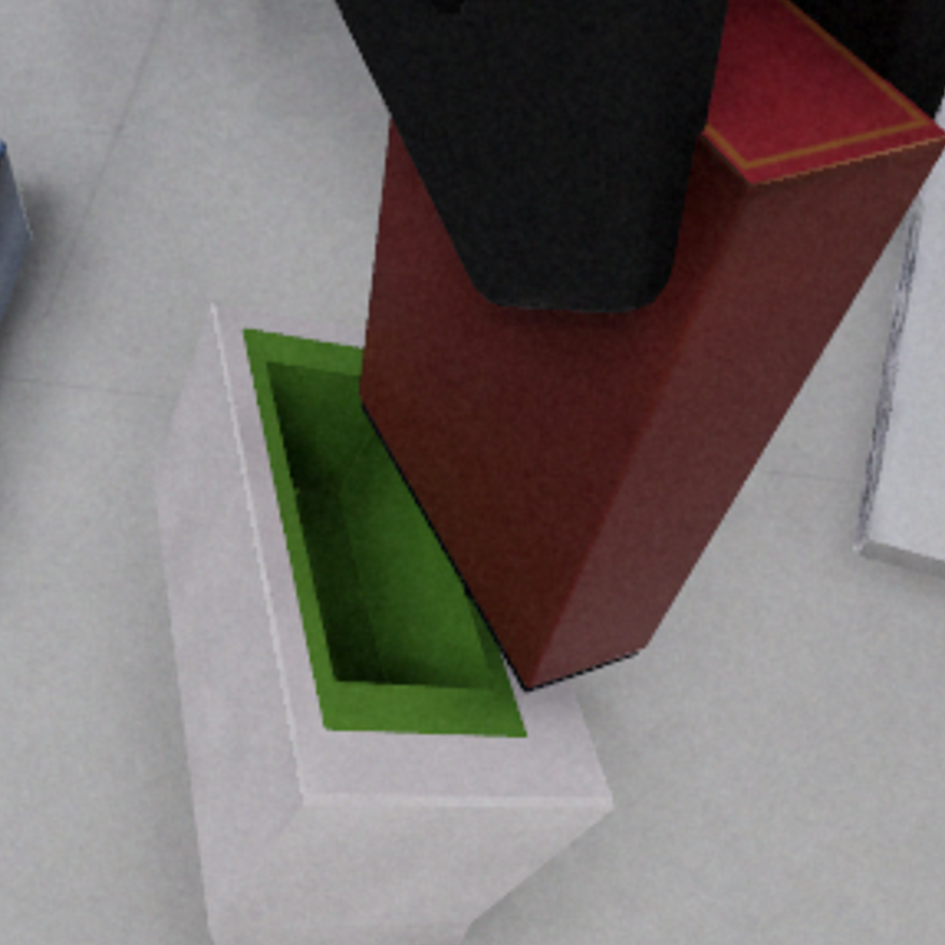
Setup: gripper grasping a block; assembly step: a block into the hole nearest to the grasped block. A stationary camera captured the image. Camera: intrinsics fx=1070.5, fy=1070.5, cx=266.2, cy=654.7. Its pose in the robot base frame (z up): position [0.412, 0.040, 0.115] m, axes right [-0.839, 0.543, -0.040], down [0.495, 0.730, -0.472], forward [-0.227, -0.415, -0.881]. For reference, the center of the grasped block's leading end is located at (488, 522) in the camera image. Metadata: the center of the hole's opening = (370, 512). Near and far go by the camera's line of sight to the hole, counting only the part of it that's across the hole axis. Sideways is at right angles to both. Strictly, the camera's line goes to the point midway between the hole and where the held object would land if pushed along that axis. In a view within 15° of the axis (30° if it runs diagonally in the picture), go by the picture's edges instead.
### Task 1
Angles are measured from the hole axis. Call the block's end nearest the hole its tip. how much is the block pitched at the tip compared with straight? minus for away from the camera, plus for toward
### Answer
-13°

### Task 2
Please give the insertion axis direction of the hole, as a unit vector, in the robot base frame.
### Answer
[0.37, -0.08, -0.93]

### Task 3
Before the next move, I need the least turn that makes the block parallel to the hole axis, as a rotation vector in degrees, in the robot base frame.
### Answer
[-6, -17, -1]

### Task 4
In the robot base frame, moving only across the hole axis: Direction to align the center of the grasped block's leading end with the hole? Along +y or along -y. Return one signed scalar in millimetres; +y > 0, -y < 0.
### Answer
-6.9

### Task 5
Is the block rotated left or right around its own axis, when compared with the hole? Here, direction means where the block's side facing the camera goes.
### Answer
right

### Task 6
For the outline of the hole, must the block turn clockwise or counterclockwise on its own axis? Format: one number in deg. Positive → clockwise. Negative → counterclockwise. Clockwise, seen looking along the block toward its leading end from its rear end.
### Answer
12

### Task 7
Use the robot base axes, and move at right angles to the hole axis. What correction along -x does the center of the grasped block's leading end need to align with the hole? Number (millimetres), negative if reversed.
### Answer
-4.9

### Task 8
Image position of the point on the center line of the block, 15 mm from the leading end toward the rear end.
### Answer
(527, 390)

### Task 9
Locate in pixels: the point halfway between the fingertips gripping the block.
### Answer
(669, 277)

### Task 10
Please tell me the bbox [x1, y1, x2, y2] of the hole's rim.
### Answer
[264, 360, 495, 690]

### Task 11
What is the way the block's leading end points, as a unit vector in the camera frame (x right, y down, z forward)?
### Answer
[-0.01, 0.52, 0.86]

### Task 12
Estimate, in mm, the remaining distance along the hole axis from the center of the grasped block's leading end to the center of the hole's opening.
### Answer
4.7 mm

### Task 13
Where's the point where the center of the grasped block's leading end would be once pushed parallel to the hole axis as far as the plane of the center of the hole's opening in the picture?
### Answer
(462, 557)

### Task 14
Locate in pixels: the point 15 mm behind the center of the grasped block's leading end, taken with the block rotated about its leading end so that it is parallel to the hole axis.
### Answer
(586, 386)
